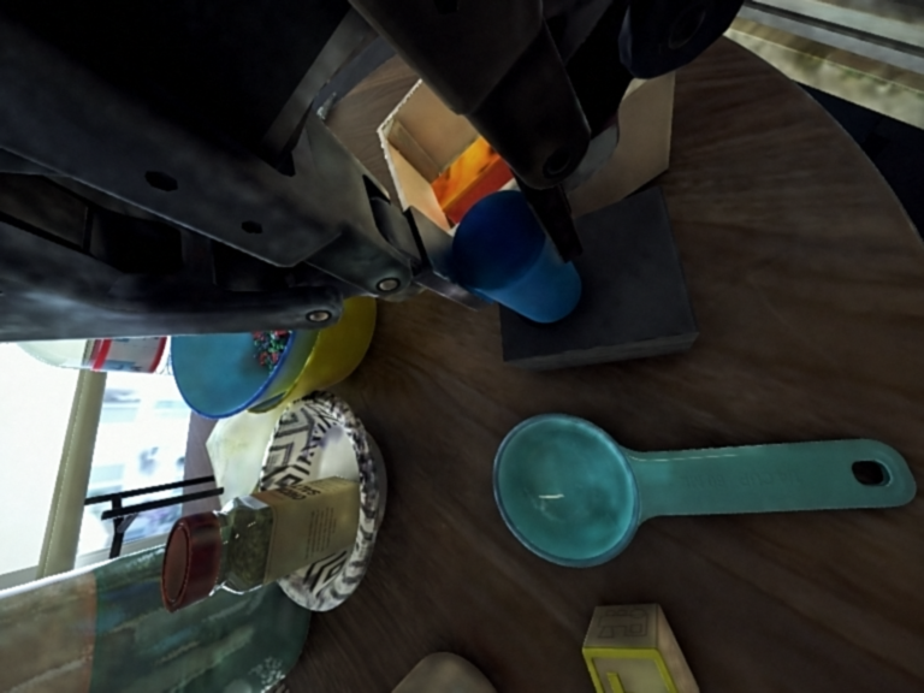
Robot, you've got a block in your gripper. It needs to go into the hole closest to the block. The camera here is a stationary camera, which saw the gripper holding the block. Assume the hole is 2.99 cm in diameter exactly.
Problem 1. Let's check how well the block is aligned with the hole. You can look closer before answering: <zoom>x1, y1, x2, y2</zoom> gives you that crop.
<zoom>430, 160, 640, 370</zoom>
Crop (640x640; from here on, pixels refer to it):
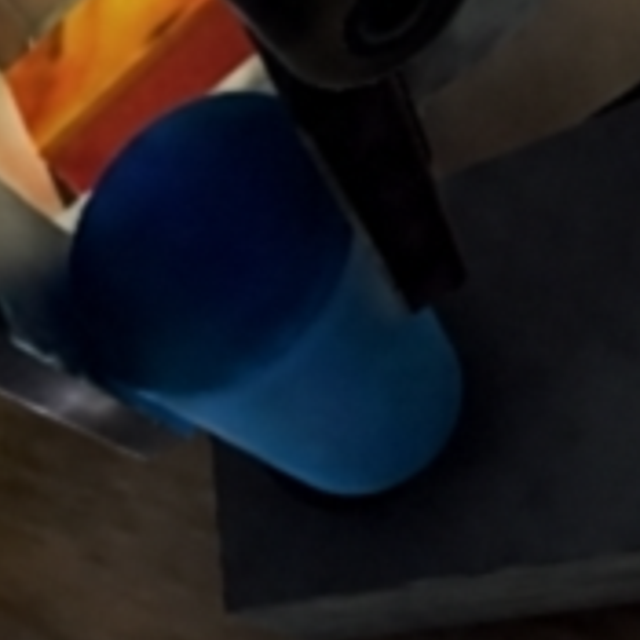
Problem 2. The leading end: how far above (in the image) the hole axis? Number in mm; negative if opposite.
+1
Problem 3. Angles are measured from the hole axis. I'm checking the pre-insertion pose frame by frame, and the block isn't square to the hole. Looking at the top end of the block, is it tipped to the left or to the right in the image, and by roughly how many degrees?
To the right, about 2.0°
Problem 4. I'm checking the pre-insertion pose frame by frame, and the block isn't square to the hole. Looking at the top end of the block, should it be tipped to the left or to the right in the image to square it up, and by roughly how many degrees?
To the left, about 2.0°
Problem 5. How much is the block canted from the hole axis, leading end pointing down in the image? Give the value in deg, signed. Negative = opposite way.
-5.7
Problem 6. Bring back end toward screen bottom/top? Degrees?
Toward screen top, 5.7°
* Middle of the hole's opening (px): (347, 417)
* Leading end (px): (359, 400)
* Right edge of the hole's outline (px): (448, 396)
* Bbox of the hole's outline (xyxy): [258, 326, 448, 510]
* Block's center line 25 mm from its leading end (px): (309, 352)
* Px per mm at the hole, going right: 6.5
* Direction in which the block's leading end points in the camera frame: [0.51, 0.08, 0.86]
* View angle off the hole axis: 26.3 deg
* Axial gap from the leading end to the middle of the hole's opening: 4 mm
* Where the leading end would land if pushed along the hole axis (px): (366, 408)
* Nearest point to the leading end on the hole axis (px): (340, 410)
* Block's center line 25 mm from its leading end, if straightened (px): (301, 335)
